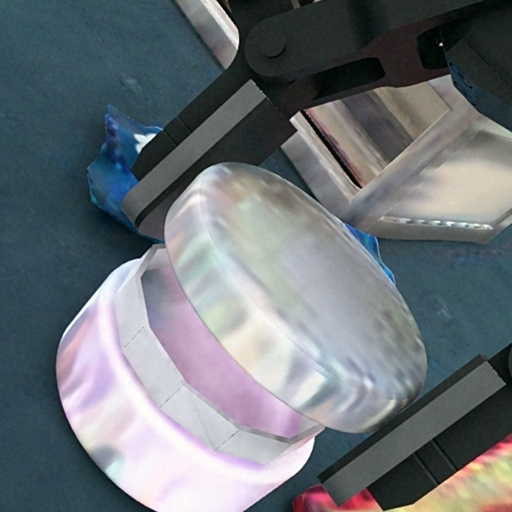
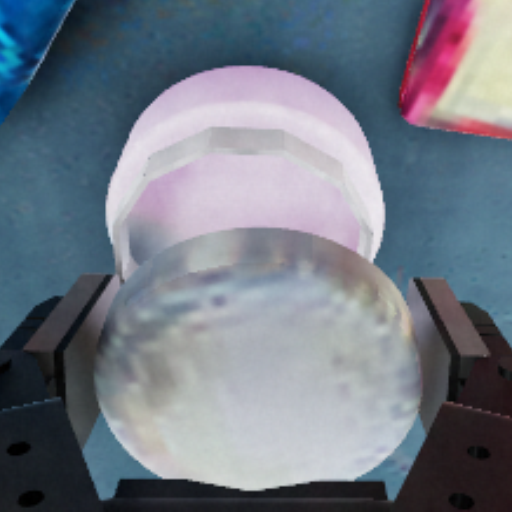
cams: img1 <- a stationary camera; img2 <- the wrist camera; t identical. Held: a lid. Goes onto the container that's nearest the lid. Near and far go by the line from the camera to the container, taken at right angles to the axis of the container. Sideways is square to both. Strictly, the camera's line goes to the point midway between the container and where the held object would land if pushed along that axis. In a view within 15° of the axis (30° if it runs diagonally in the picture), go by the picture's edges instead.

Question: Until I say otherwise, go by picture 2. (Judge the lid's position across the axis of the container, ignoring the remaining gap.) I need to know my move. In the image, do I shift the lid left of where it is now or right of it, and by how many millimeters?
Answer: Left of it, 4 mm

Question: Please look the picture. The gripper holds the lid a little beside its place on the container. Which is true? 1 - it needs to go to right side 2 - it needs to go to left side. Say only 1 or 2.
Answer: 2

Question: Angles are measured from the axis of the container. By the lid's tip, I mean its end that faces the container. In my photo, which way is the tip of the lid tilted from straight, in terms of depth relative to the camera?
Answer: Away from the camera

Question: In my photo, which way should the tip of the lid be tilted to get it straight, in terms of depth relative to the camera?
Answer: Toward the camera

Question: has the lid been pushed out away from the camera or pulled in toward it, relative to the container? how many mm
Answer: pushed out away from the camera, 9 mm

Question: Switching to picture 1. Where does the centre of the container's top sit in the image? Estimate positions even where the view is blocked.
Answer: [238, 334]

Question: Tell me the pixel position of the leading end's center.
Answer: [284, 303]

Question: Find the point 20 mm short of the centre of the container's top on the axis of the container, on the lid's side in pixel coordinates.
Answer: [297, 277]

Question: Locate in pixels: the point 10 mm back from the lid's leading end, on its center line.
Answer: [318, 271]

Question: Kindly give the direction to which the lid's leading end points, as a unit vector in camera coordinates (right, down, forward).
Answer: [-0.61, 0.64, 0.46]

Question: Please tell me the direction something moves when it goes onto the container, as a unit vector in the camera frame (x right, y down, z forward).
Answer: [-0.59, 0.63, 0.50]

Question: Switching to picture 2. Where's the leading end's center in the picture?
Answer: [260, 355]

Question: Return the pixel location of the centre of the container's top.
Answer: [242, 257]

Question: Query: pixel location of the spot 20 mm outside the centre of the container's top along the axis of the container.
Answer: [238, 327]

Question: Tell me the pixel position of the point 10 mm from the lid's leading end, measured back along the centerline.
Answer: [259, 395]

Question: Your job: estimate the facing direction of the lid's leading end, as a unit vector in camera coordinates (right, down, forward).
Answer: [-0.02, -0.50, 0.87]

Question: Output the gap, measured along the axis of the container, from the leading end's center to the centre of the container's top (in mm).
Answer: 19

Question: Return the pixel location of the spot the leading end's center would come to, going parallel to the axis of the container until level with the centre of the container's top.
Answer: [262, 290]

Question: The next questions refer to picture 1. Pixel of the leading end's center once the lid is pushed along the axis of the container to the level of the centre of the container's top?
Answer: [226, 357]

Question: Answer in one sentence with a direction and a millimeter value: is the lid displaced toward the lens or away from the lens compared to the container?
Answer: It is displaced 10 mm toward the lens.
